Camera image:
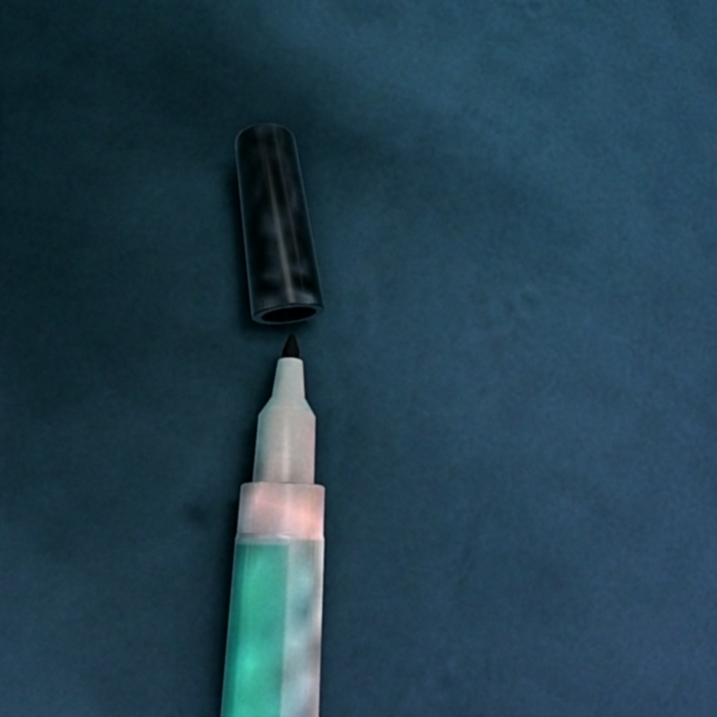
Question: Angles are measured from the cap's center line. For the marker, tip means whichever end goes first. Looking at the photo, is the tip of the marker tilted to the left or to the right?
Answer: To the right.
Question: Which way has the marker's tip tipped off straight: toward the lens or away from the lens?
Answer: Away from the lens, by 9°.
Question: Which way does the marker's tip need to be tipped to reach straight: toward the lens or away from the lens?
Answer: Toward the lens, by 9°.
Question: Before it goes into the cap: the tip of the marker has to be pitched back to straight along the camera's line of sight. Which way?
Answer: Toward the lens
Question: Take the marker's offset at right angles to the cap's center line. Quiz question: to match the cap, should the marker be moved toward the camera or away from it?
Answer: Away from it
